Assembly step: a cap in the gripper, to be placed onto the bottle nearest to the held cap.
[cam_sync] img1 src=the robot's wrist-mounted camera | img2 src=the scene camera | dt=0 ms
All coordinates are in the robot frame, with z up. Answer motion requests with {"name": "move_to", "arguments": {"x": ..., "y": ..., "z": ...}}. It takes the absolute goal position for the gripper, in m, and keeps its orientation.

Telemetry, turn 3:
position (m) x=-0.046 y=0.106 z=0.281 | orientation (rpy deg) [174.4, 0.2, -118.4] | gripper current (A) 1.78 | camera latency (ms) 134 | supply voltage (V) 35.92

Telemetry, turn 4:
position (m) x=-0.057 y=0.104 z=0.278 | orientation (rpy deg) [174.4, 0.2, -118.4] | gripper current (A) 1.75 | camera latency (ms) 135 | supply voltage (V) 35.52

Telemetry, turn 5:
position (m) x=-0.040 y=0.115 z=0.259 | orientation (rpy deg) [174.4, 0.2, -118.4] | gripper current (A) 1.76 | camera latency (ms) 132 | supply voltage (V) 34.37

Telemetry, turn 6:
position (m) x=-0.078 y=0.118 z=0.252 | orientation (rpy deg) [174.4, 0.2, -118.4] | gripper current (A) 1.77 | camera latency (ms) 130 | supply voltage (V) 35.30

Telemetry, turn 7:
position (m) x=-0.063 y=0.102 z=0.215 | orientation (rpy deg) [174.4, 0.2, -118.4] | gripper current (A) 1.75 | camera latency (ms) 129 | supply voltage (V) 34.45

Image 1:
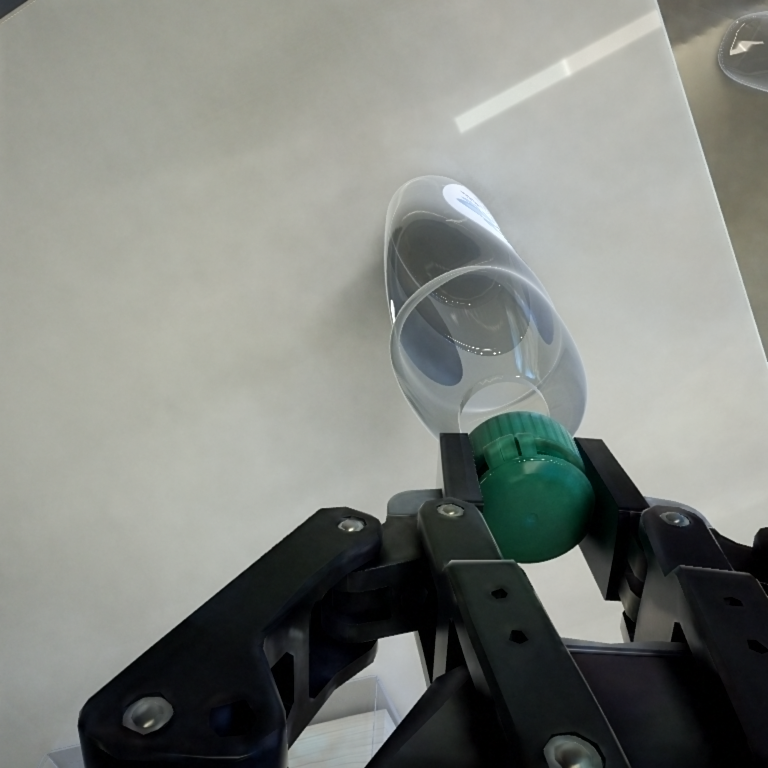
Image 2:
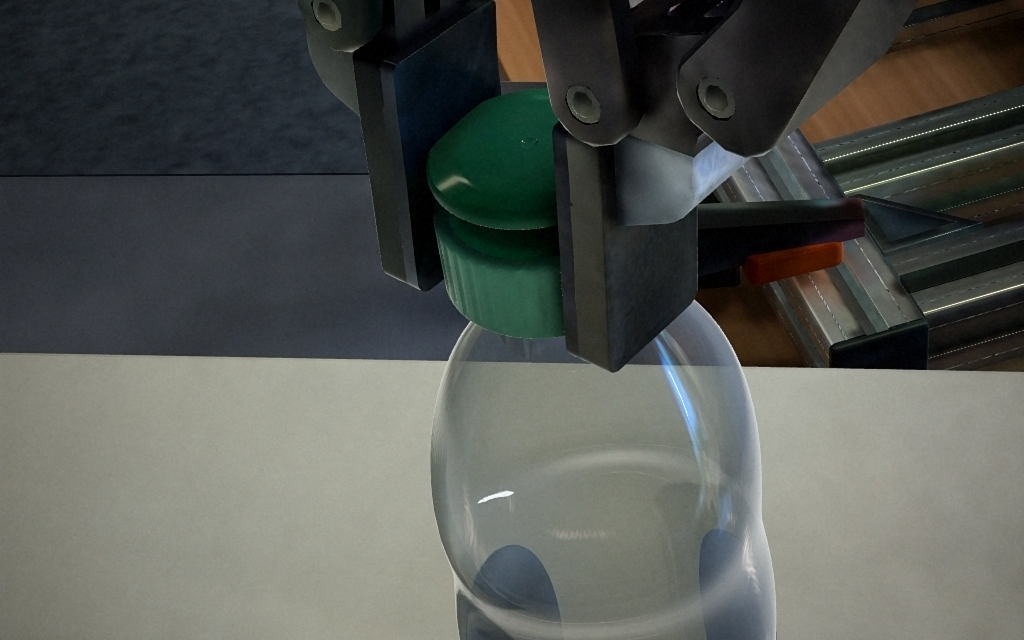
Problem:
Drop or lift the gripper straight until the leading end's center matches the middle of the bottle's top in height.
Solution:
{"name": "move_to", "arguments": {"x": -0.063, "y": 0.102, "z": 0.201}}

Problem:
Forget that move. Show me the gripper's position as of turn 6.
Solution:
x=-0.078 y=0.118 z=0.252

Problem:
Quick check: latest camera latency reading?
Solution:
129 ms

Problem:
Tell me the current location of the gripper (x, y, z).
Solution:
x=-0.063 y=0.102 z=0.215
